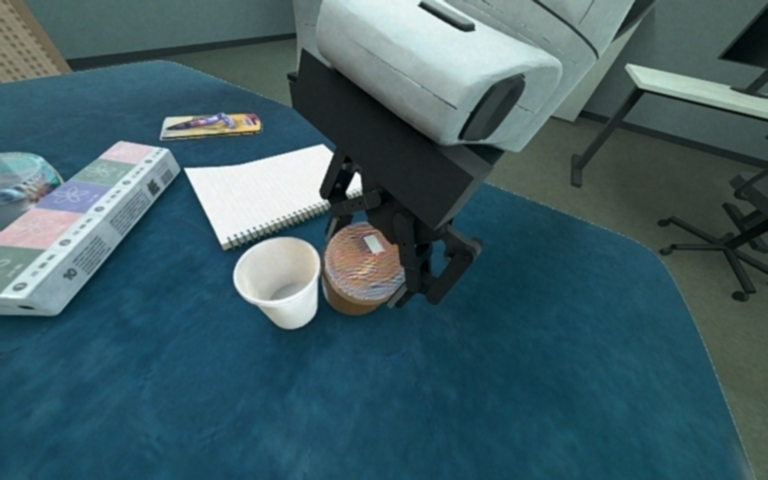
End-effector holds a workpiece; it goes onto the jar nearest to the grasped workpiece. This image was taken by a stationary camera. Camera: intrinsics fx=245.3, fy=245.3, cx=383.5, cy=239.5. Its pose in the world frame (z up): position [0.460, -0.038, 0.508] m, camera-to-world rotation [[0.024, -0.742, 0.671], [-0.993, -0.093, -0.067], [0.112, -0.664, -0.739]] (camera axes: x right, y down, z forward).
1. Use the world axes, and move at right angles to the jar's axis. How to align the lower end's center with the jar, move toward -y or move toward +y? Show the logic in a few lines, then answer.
Move to the right ≈ -11.3 mm, along [0.02, -1.00, 0.00]
Move further from the camera ≈ 16.0 mm, along [1.00, 0.02, 0.00]
y: -11.3 × -1.0 + 16.0 × 0.02 = 11.6 mm
Final answer: +y
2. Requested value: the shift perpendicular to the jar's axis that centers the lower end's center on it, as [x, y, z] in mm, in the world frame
[15.8, 11.6, 0.0]
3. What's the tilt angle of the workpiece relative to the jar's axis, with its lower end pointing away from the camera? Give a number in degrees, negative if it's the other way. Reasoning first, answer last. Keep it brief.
If it were straight, the workpiece would be seen about 36° from end-on
It's seen about 25° from end-on
Its back end leans 36 - 25 = 11° nearer to the camera, so its lower end points further from the camera
Final answer: 11
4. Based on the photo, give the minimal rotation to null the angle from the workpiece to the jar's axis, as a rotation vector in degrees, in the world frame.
[-3, 12, 0]
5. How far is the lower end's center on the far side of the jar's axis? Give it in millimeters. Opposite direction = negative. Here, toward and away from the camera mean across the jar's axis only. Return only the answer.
-16.0
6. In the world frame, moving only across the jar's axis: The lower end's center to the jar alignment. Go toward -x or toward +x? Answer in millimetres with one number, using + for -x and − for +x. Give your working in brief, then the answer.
Move to the right ≈ -11.3 mm, along [0.02, -1.00, 0.00]
Move further from the camera ≈ 16.0 mm, along [1.00, 0.02, 0.00]
x: -11.3 × 0.02 + 16.0 × 1.0 = 15.8 mm
Final answer: -15.8
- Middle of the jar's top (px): [357, 256]
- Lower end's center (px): [367, 263]
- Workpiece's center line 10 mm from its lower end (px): [368, 259]
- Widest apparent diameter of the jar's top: 70 px
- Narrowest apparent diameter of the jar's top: 55 px
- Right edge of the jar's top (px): [392, 259]
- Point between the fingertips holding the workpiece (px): [360, 272]
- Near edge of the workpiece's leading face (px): [364, 305]
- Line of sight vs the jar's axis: 38 deg
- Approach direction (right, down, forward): [-0.11, 0.66, 0.74]
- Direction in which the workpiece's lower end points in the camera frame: [-0.16, 0.49, 0.86]
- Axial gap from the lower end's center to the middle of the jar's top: 10.1 mm
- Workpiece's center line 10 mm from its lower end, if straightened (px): [368, 257]
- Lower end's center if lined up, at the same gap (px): [357, 250]
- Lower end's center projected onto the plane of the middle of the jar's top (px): [366, 269]
